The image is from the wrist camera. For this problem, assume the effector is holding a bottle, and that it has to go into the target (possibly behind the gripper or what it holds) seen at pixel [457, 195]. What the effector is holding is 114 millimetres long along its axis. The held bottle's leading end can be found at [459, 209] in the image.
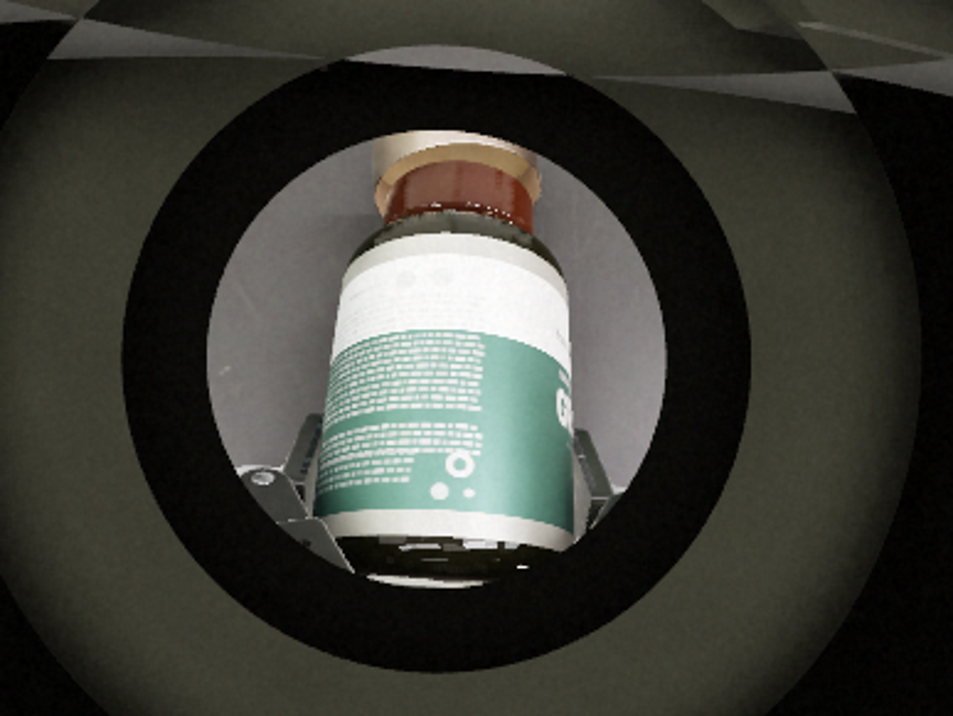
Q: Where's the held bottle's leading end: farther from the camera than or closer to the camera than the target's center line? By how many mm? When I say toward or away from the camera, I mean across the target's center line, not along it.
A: 0.2 mm closer
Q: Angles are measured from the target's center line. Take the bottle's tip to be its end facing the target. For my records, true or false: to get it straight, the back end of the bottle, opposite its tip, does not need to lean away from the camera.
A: False
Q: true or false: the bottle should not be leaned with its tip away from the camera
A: true
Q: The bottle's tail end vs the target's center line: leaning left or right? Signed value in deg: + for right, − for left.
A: -6
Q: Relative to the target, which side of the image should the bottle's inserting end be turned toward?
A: Left
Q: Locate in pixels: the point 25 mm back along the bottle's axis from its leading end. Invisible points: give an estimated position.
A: [455, 278]
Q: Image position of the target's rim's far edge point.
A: [461, 238]
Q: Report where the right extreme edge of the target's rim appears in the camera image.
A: [540, 188]
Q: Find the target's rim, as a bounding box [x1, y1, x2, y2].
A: [376, 143, 539, 237]
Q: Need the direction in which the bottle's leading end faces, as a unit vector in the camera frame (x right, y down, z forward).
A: [0.03, -0.83, 0.56]
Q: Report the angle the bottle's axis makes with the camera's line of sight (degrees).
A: 52
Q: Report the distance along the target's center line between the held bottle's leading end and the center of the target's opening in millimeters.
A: 5.8 mm
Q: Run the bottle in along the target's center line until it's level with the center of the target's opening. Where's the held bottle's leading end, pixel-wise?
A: [458, 194]
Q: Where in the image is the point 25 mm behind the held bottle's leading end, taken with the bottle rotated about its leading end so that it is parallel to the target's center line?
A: [465, 281]
